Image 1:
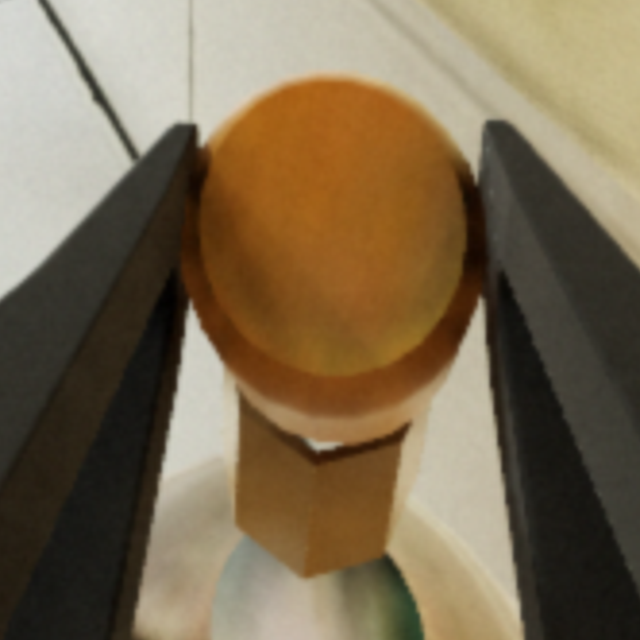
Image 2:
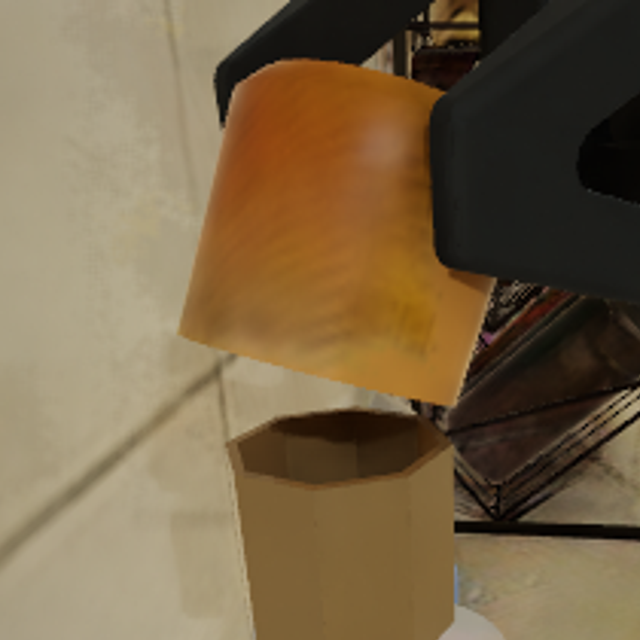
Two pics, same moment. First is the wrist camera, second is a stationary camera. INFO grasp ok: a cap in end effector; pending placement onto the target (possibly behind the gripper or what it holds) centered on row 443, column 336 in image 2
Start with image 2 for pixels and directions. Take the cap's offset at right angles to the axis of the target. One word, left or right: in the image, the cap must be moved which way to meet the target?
right
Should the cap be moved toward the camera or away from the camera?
away from the camera
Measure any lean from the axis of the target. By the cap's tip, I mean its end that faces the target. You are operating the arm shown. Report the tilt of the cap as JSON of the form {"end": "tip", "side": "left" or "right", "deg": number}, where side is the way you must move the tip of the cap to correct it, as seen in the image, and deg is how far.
{"end": "tip", "side": "right", "deg": 18}
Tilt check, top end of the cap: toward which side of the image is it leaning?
Right
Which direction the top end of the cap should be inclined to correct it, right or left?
It should be inclined to the left.
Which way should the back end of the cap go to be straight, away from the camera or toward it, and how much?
Toward the camera, 13 degrees.
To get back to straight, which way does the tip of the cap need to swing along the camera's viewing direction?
Away from the camera
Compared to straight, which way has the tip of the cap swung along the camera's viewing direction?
Toward the camera
